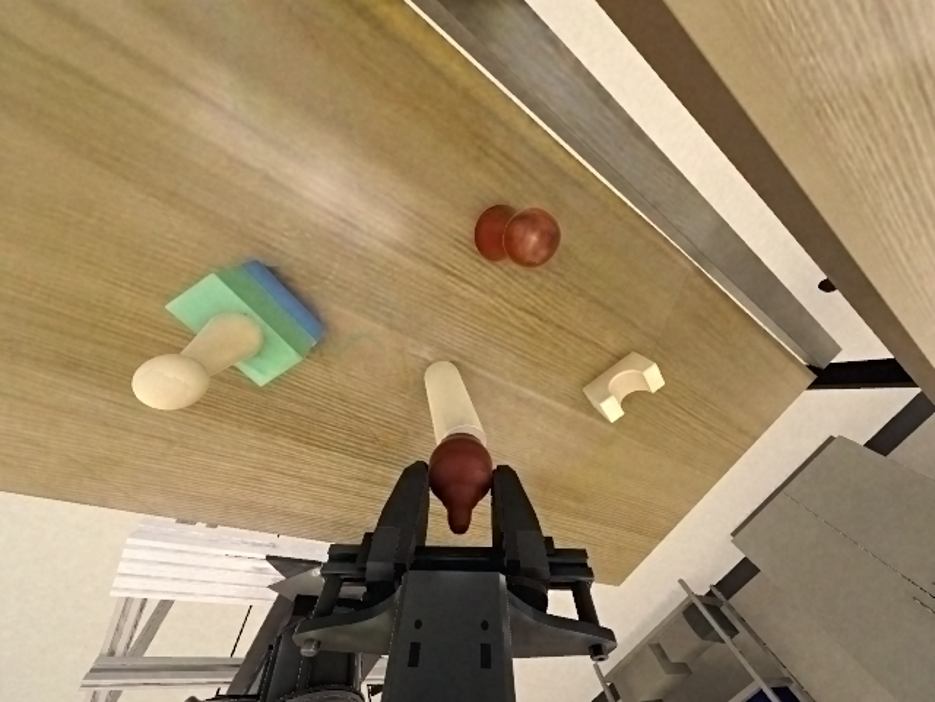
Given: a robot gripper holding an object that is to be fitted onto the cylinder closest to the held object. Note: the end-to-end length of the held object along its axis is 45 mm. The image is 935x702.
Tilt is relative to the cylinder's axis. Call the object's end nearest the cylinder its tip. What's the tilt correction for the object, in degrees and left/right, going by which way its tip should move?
12.2° left
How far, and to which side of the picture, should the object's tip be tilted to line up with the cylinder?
12.2° to the left
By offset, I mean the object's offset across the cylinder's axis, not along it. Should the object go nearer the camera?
No
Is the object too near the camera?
Yes
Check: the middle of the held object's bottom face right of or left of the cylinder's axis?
left
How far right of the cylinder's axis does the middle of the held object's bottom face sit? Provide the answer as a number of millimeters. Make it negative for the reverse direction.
-1.9
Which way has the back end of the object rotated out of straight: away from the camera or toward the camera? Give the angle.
Toward the camera, 3.3°
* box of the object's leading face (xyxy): [436, 431, 485, 470]
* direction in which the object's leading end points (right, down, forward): [0.00, -0.39, 0.92]
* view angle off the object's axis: 41.4°
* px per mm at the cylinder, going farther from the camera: 1.3
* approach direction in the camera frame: [-0.22, -0.39, 0.90]
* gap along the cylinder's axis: 12.4 mm
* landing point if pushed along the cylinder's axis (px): (456, 436)
